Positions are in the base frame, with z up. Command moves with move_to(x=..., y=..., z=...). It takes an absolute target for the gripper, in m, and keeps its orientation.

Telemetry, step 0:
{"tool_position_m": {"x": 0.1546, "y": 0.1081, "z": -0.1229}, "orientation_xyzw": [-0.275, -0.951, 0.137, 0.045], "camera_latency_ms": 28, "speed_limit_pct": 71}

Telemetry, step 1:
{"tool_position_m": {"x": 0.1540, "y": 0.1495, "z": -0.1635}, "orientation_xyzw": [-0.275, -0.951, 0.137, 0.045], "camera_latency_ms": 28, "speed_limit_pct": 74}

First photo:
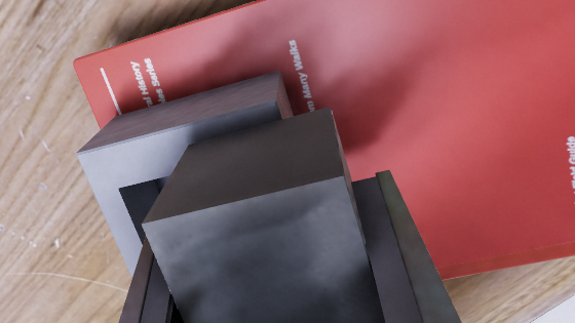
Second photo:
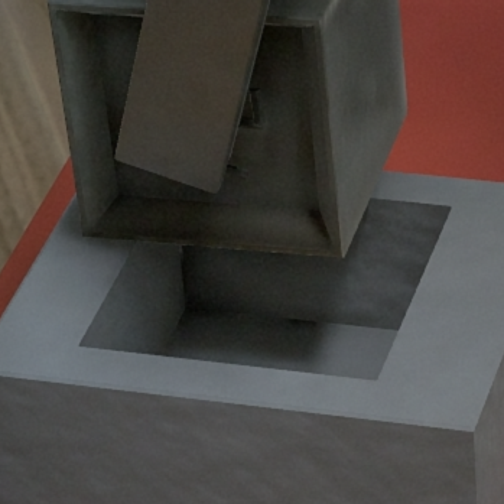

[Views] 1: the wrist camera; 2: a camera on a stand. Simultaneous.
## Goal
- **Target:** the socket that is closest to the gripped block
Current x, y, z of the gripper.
{"x": 0.1540, "y": 0.1495, "z": -0.1635}
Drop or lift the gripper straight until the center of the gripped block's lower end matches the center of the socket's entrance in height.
move_to(x=0.1540, y=0.1495, z=-0.1652)
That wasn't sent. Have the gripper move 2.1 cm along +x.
move_to(x=0.1750, y=0.1495, z=-0.1635)
